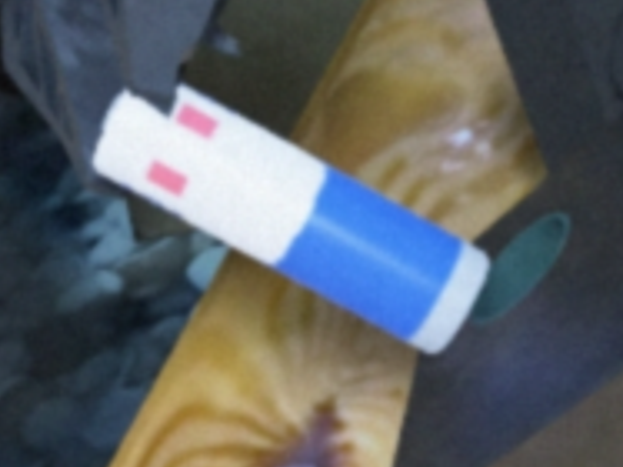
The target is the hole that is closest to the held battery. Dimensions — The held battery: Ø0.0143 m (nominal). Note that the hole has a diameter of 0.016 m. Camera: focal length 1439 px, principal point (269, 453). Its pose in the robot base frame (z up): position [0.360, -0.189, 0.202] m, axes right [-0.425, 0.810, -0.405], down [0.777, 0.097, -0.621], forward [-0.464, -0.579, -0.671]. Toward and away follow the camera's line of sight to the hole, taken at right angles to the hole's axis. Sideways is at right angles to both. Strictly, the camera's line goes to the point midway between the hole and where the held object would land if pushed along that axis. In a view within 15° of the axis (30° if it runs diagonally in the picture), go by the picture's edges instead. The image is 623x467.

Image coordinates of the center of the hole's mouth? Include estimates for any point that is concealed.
(517, 268)

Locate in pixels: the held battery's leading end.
(463, 307)

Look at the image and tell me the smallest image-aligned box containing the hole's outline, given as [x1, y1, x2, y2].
[472, 218, 564, 319]

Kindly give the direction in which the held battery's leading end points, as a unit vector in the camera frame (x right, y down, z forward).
[0.88, 0.47, 0.09]

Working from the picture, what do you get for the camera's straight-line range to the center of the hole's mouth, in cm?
18.5 cm

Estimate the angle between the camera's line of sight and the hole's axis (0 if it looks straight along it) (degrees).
71

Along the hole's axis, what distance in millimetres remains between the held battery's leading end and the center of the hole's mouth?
2.2 mm

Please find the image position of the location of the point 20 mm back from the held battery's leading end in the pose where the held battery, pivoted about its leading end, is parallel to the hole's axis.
(344, 206)

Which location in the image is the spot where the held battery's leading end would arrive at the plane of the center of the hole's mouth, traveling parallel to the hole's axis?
(475, 317)

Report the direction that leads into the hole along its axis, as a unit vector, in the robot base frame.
[0.00, 0.51, -0.86]

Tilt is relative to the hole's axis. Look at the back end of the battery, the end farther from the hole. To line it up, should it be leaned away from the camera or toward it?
Toward it

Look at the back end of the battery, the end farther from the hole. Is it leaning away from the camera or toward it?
Away

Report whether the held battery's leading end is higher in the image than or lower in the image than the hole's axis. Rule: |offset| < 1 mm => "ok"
lower

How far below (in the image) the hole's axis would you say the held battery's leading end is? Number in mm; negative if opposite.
8.0

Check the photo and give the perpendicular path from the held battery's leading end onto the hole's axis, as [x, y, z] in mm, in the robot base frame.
[-6.4, 4.1, 2.4]

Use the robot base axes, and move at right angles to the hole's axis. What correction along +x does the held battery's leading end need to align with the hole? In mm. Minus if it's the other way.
-6.4

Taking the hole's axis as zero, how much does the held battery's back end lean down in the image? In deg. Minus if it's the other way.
11
